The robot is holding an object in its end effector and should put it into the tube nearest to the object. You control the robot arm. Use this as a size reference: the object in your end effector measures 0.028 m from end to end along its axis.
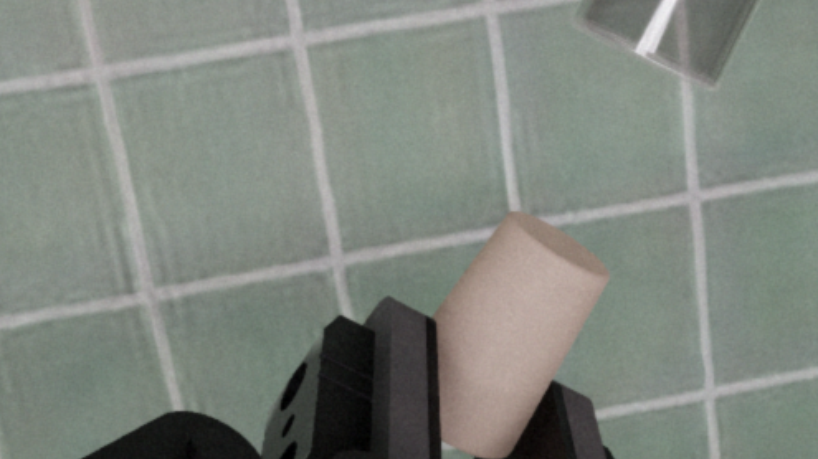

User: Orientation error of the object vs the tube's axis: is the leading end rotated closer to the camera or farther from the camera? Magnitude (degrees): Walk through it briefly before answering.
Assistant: Leading end at [560, 242]
20 mm back along its center line: [479, 368]
If it were straight, that would be at [495, 378]
The difference has a component of 0.3 px farther from the camera
At about 2.3 px/mm, that's 0.3 / 2.3 = 0.1 mm
Its tail end leans asin(0.1 / 20) = 0° that way
=> 0 degrees
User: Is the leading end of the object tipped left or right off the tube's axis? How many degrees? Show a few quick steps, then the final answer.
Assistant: Leading end at [560, 242]
20 mm back along its center line: [479, 368]
If it were straight, that would be at [495, 378]
The difference has a component of 18.8 px left
At about 7.68 px/mm, that's 18.8 / 7.68 = 2.4 mm
Its tail end leans asin(2.4 / 20) = 7° that way, so its leading end points right
=> 7 degrees right
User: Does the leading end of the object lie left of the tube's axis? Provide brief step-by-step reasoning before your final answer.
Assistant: Leading end at [560, 242], tube at [642, 57]
Gap along the axis ≈ 25.5 mm
Pushed straight in, it lands at [649, 59]
Its miss has a component of 6.8 px right
Scale that way ≈ 8.23 px/mm
Offset = 6.8 / 8.23 = 0.8 mm
=> No
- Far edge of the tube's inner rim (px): [643, 55]
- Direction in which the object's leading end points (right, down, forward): [0.52, -0.83, -0.21]
